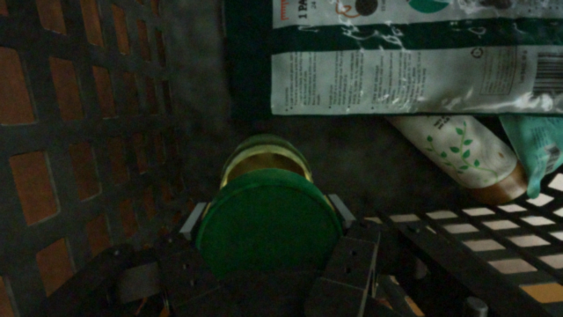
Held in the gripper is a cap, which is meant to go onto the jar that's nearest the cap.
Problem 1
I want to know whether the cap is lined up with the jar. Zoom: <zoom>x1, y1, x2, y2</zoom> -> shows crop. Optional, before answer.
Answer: <zoom>100, 47, 370, 317</zoom>
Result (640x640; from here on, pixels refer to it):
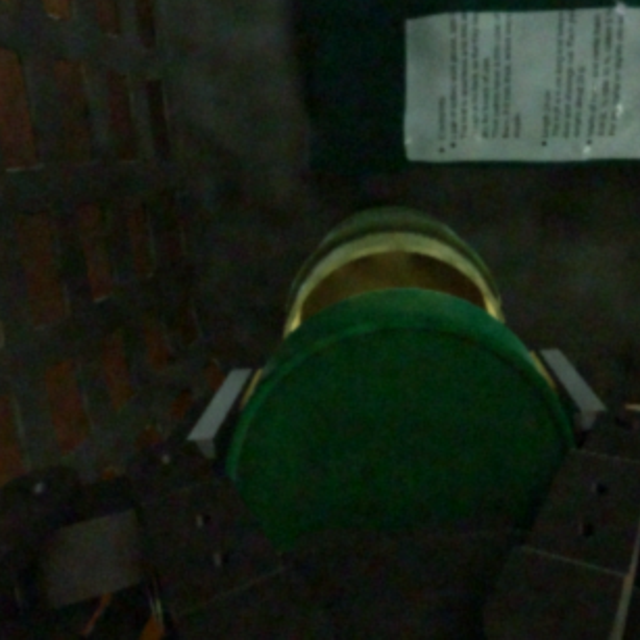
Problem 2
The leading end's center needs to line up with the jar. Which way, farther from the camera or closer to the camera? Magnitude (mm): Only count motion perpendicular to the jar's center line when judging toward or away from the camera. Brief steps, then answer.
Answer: Leading end at (401, 438), jar at (397, 356)
Gap along the axis ≈ 29.9 mm
Pushed straight on, it lands at (398, 384)
Its miss has a component of 28.1 px farther from the camera
Scale that way ≈ 3.47 px/mm
Offset = 28.1 / 3.47 = 8.1 mm
Answer: Closer, 8.1 mm
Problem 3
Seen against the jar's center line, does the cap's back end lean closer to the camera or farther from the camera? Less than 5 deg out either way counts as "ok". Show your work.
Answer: If it were straight, the cap would be seen about 28° from end-on
It's seen about 25° from end-on
Its back end leans 28 - 25 = 3° closer to the camera, so its leading end points farther from the camera
Answer: ok
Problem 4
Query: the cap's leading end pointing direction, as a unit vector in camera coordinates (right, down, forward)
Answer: [-0.07, -0.15, 0.99]
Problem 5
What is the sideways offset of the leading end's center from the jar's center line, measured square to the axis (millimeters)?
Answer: 8.1 mm
